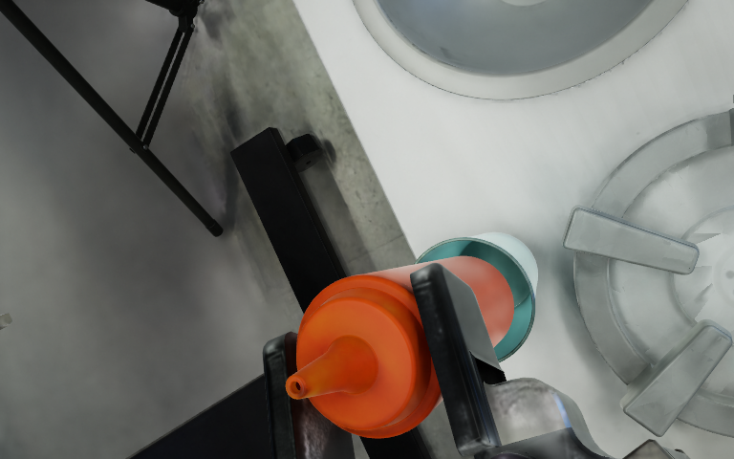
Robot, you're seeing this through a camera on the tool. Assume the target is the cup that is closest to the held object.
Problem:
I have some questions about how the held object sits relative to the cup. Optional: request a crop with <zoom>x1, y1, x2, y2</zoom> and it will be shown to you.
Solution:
<zoom>250, 59, 650, 459</zoom>
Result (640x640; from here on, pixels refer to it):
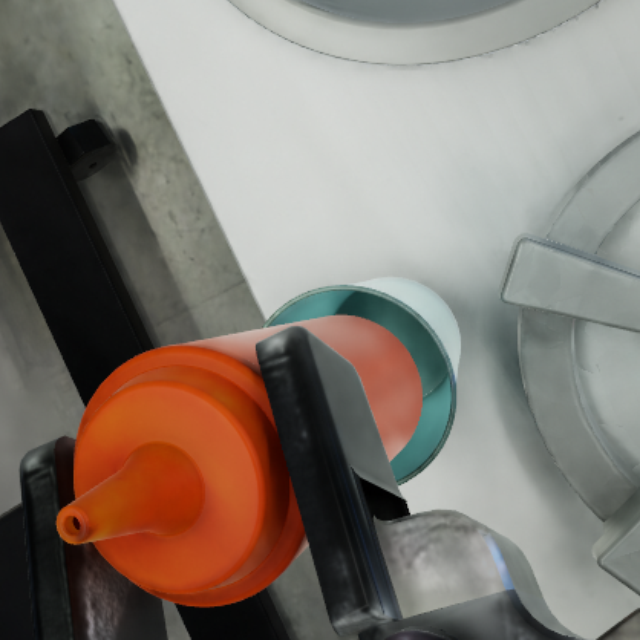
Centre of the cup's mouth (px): (346, 390)
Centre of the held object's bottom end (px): (344, 392)
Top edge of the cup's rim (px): (347, 289)
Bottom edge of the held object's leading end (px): (341, 469)
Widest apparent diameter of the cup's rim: 207 px
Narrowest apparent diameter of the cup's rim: 192 px
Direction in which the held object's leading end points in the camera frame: [0.41, -0.01, 0.91]
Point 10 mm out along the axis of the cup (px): (337, 400)
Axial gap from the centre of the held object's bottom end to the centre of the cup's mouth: 3.1 mm
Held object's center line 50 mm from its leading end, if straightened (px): (285, 455)
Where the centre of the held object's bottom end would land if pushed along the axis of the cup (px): (347, 389)

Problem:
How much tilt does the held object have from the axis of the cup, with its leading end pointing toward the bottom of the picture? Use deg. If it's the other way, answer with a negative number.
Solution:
4.3

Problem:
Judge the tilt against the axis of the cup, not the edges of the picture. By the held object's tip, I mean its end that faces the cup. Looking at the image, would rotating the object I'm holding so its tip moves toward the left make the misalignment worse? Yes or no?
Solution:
No

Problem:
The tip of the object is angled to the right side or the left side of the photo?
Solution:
It is angled to the right side.
